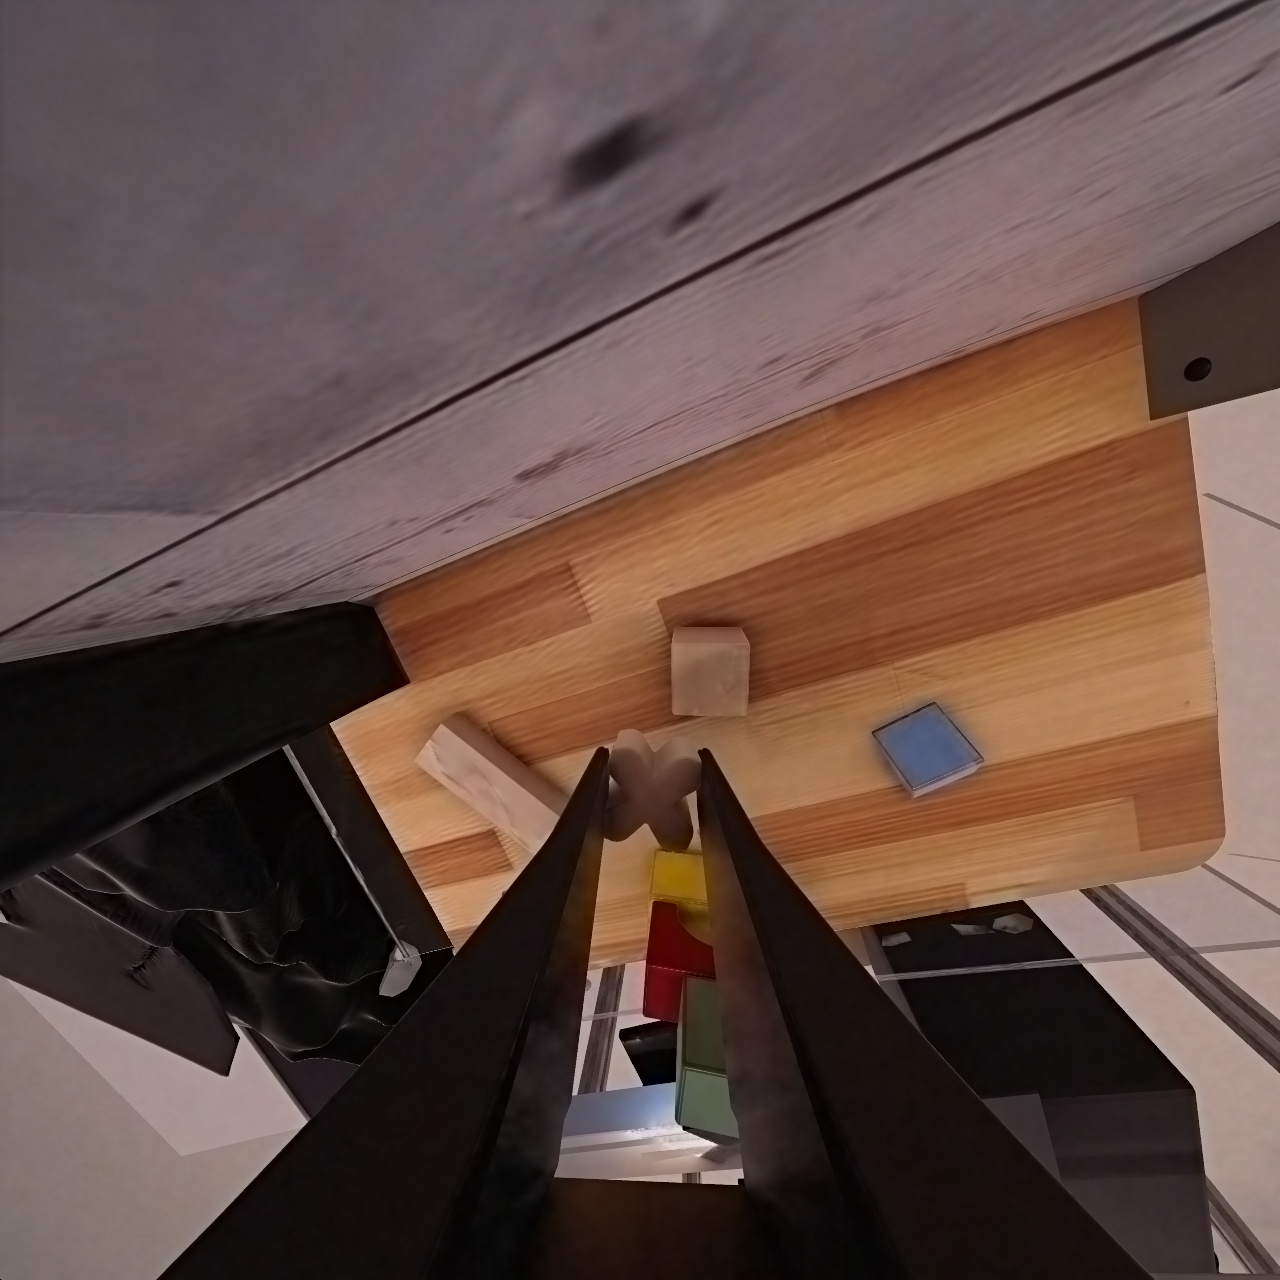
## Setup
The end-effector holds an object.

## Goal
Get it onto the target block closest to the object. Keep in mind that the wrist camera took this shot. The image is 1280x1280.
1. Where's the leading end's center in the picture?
(651, 771)
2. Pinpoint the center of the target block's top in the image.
(709, 681)
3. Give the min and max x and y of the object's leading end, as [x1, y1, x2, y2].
[605, 725, 696, 816]
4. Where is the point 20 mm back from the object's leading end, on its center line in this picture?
(650, 793)
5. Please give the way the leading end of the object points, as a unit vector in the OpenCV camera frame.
[0.04, 0.01, 1.00]
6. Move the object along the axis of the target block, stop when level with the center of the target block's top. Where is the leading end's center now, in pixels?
(659, 722)
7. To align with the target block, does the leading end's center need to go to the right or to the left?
right
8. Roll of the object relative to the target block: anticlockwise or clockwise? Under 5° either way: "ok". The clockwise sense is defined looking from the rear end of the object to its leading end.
clockwise
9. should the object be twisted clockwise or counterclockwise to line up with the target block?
counterclockwise
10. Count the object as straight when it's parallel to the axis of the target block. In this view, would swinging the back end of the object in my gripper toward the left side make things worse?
No
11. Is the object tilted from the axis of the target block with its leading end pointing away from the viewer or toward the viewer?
away
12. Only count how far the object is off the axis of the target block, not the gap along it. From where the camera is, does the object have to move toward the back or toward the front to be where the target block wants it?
front
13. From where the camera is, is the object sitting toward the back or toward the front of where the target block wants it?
back
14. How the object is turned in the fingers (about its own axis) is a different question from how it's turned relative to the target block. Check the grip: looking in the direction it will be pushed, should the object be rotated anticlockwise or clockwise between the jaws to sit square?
It should be rotated anticlockwise between the jaws.
